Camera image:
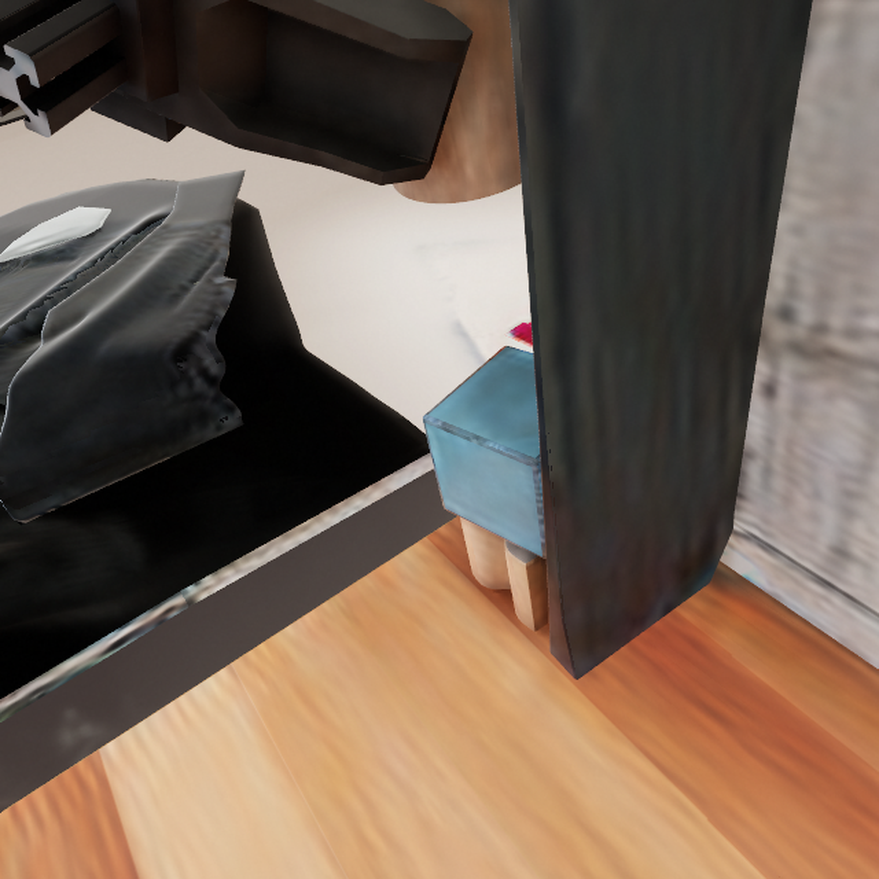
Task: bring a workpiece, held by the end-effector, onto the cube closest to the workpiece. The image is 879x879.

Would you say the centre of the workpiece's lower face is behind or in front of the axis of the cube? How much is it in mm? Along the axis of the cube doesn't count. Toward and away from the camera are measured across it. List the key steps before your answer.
Lower end at [472, 160], cube at [519, 396]
Gap along the axis ≈ 46.1 mm
Pushed straight on, it lands at [502, 373]
Its miss has a component of 25.6 px away from the viewer
Scale that way ≈ 2.82 px/mm
Offset = 25.6 / 2.82 = 9.1 mm
=> 9.1 mm behind
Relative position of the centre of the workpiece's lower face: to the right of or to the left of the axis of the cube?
Left
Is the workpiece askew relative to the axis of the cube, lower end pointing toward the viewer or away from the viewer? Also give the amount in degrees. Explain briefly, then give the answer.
If it were straight, the workpiece would be seen about 71° from end-on
It's seen about 66° from end-on
Its top leans 71 - 66 = 5° toward the viewer, so its lower end points away from the viewer
=> 5° away
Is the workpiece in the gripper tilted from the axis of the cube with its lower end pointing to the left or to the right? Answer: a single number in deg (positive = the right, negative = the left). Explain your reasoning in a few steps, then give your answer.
Lower end at [472, 160]
20 mm back along its center line: [447, 37]
If it were straight, that would be at [455, 32]
The difference has a component of 7.6 px to the left
At about 6.46 px/mm, that's 7.6 / 6.46 = 1.2 mm
Its top leans asin(1.2 / 20) = 3° that way, so its lower end points to the right
=> 3
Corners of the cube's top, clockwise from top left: [417, 416], [503, 341], [622, 377], [538, 465]
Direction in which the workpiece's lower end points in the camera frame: [0.23, 0.68, 0.70]
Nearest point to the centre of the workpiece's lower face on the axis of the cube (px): [492, 176]
